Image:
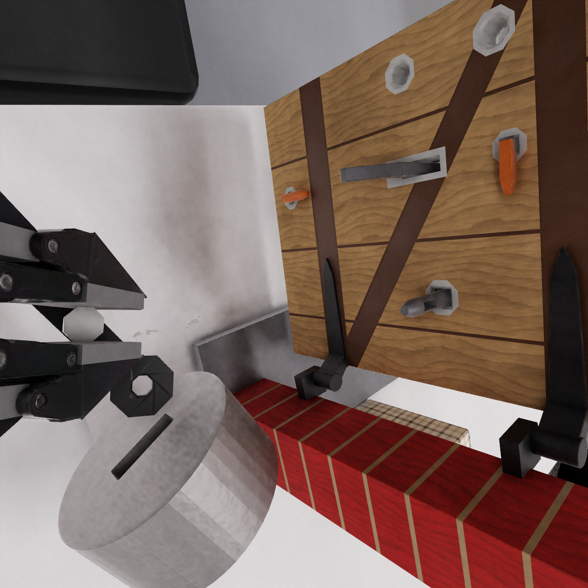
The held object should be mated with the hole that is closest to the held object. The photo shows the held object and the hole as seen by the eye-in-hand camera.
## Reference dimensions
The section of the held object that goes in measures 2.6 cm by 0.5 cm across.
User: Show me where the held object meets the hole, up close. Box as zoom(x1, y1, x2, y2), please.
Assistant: zoom(60, 290, 300, 530)
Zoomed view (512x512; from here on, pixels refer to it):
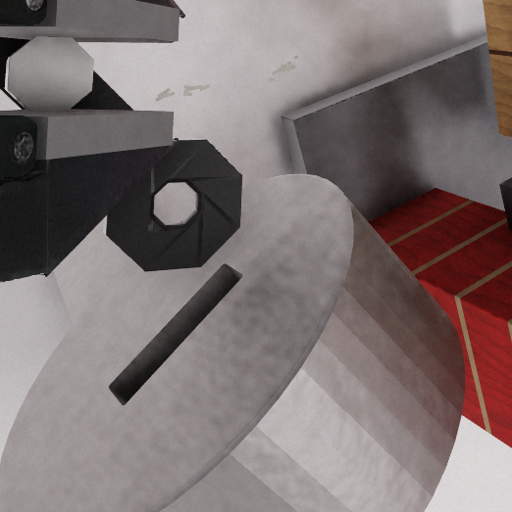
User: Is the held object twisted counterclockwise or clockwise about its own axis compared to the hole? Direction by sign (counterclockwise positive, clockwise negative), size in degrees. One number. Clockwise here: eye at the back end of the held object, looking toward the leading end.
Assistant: -3
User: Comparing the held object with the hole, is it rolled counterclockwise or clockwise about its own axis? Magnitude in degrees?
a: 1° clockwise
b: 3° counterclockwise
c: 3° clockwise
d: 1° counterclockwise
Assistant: c
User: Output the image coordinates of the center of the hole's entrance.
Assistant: (177, 330)
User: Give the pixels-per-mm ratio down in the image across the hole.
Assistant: 5.5
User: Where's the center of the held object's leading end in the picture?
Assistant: (218, 245)
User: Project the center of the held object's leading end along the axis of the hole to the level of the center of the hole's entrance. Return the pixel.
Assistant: (236, 263)
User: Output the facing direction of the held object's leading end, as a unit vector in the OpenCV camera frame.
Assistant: [0.60, 0.75, 0.28]
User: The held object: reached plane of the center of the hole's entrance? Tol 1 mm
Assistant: No
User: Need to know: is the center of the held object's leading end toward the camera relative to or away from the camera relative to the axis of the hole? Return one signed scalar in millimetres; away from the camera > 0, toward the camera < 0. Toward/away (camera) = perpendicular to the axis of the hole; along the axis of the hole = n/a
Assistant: 1.7
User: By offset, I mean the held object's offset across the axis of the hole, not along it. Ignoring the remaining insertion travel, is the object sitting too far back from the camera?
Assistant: Yes.
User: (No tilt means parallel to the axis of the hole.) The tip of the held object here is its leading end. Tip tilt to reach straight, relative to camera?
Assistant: 11° away from the camera.
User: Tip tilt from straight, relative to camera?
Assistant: 11° toward the camera.
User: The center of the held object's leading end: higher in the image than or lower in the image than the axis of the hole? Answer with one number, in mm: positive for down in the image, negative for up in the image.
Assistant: -16.8
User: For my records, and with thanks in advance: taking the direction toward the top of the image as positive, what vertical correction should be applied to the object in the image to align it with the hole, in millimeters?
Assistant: -16.8 mm
